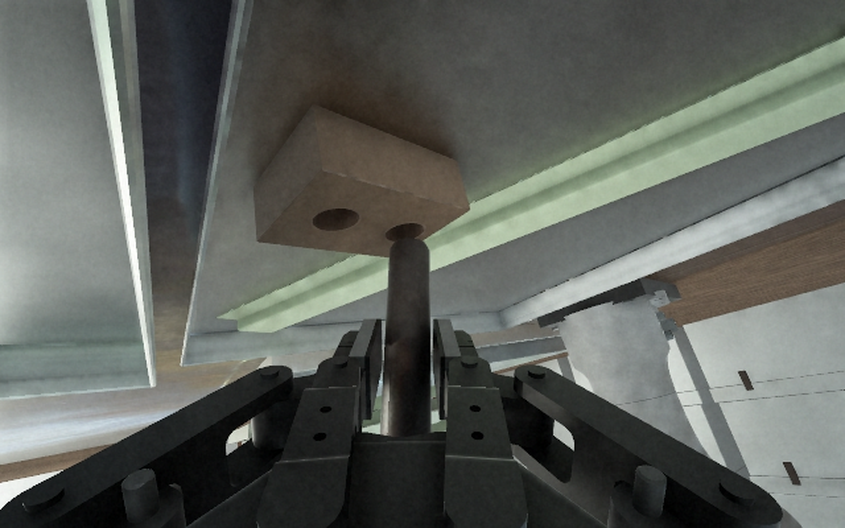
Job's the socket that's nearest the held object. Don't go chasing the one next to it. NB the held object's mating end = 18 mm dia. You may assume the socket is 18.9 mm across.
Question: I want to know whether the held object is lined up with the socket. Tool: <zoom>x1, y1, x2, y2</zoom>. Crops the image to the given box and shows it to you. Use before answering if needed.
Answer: <zoom>230, 160, 520, 450</zoom>
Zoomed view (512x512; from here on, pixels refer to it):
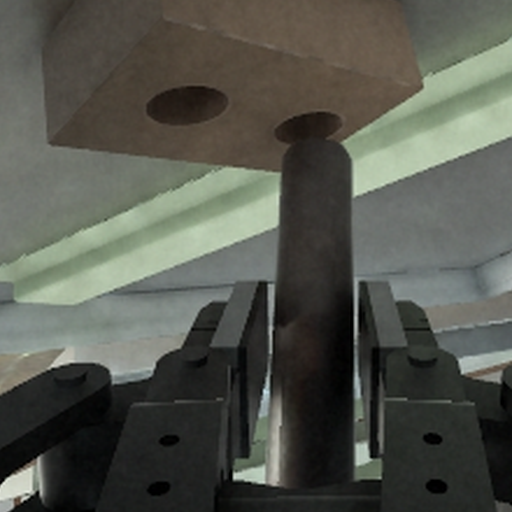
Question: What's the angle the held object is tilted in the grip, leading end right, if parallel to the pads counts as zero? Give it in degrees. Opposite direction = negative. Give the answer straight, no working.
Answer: 0.6
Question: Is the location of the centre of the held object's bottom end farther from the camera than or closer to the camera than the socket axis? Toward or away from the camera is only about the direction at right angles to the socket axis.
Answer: closer
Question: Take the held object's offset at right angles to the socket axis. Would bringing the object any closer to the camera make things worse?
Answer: Yes
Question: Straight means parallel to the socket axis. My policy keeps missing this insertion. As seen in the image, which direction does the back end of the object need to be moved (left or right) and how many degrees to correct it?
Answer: Right, 11.9 degrees
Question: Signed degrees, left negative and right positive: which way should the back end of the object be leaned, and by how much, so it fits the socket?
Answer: +11.9°
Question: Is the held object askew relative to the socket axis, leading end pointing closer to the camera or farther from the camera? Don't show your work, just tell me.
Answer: farther
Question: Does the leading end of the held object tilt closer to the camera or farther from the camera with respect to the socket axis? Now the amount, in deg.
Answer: 4.2° farther
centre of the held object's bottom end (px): (317, 151)
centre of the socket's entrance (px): (308, 128)
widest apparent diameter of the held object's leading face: 65 px
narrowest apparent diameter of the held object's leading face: 28 px
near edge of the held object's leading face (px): (314, 136)
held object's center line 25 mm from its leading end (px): (315, 246)
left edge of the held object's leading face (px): (284, 152)
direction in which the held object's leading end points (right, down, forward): [0.01, -0.92, 0.40]
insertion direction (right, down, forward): [-0.20, -0.92, 0.33]
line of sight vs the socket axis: 65.5°
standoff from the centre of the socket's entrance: 11 mm
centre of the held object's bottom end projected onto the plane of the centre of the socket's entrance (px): (309, 113)
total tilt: 12.6°
